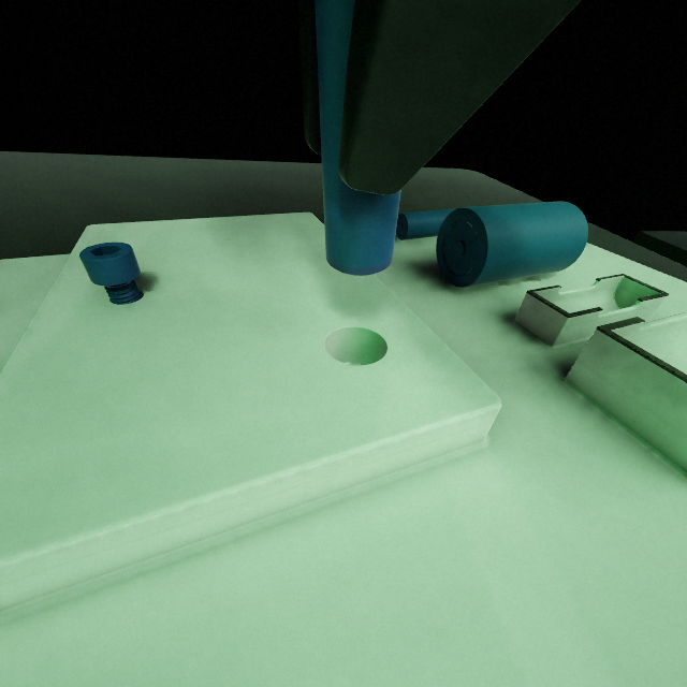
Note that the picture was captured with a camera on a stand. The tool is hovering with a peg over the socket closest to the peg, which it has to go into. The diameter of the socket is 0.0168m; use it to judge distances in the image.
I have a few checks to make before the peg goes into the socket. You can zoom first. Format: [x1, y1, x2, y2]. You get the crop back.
[210, 130, 450, 370]
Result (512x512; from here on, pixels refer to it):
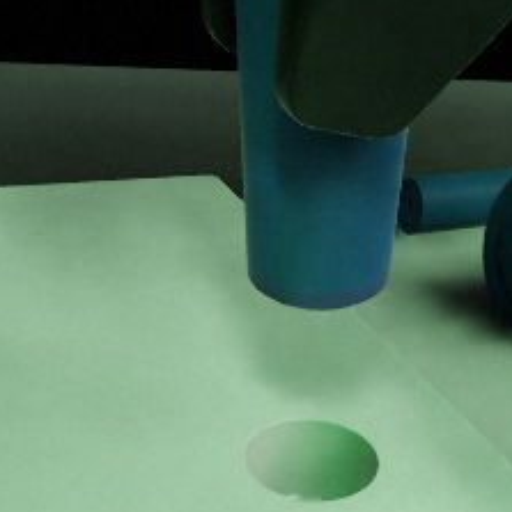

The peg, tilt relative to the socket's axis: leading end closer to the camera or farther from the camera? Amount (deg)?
9° farther

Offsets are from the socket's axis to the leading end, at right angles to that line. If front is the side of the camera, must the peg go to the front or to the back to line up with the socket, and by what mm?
To the front, 5 mm.

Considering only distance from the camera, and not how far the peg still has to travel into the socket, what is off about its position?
It is too far from the camera
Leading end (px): (318, 272)
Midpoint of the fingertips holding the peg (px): (306, 95)
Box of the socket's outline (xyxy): [245, 419, 378, 498]
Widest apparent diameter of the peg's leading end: 142 px
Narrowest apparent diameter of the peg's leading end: 77 px
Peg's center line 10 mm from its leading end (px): (322, 187)
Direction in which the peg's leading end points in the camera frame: [-0.01, 0.69, 0.72]
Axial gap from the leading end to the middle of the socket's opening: 22 mm
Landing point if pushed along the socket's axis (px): (304, 432)
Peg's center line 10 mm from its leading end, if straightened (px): (326, 181)
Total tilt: 9°
